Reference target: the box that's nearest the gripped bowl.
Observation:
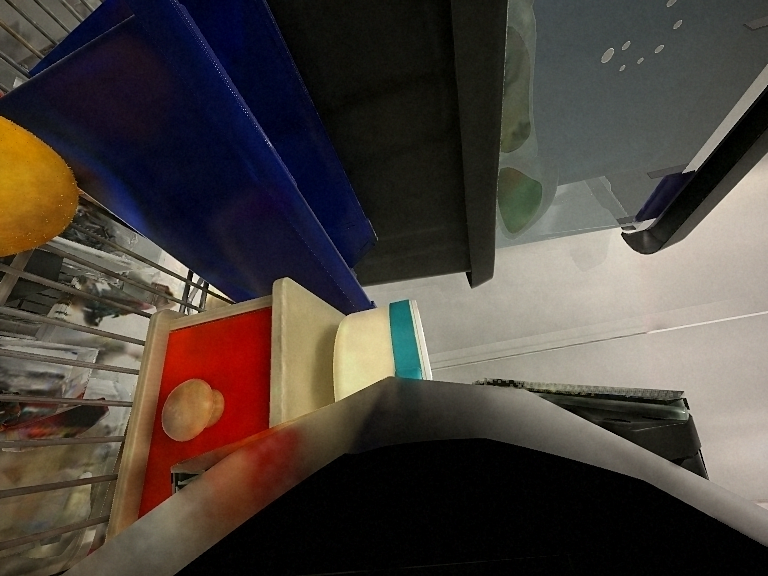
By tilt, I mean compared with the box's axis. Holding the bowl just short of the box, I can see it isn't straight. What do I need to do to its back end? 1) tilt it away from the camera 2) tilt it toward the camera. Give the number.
2
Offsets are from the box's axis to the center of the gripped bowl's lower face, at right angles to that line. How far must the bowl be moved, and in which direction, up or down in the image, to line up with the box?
1.5 mm down
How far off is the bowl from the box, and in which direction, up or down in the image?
1.5 mm up
